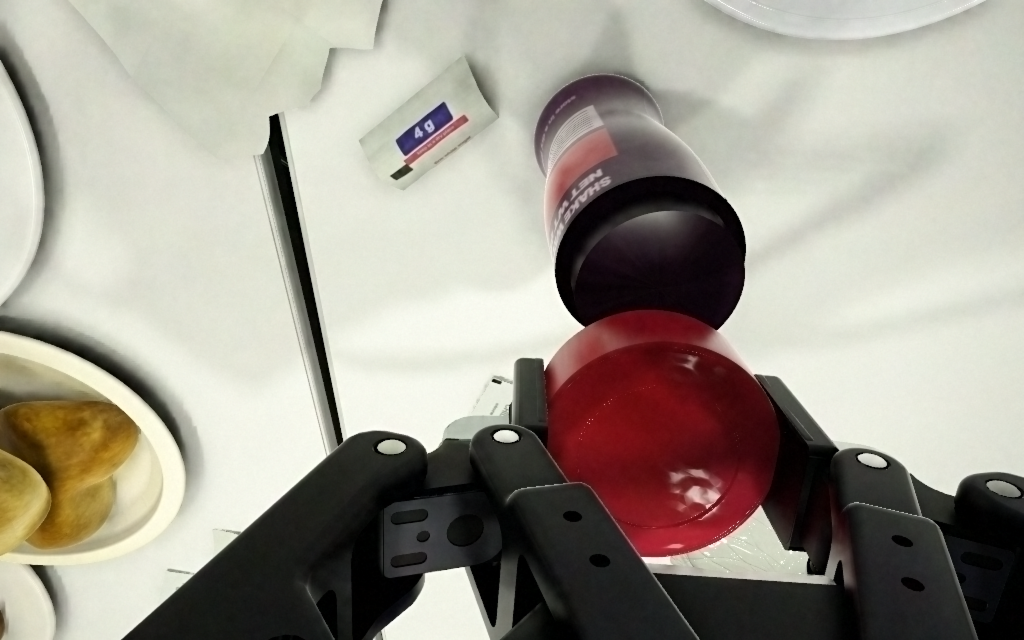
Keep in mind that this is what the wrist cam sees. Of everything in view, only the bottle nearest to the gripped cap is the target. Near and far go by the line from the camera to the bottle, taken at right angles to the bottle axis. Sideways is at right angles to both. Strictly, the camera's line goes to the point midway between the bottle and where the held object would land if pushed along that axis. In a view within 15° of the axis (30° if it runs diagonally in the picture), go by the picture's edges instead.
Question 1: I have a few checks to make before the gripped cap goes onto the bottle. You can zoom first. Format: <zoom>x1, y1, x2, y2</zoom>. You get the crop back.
<zoom>260, 100, 800, 640</zoom>
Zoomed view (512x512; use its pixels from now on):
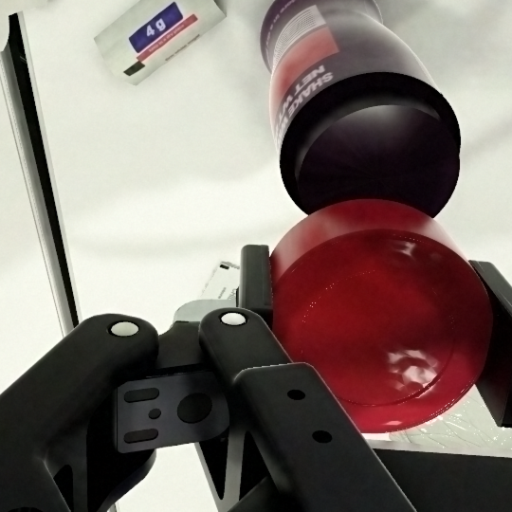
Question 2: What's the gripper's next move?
Tilt the gripped cap's rear end 16° away from the viewer, pivoting on its leading end. Shift the gripped cap 13.0 mm to the right and 11.9 mm toward the viewer. Then slide it straight on.
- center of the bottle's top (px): (378, 178)
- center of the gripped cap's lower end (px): (363, 296)
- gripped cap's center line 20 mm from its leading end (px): (376, 339)
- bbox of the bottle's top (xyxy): [298, 104, 460, 244]
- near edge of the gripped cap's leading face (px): (329, 204)
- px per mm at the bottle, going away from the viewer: 3.2
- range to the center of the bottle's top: 18.0 cm
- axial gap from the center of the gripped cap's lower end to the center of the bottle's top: 27.6 mm
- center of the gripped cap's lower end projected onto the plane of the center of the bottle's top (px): (343, 229)
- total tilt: 16°
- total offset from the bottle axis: 17.6 mm
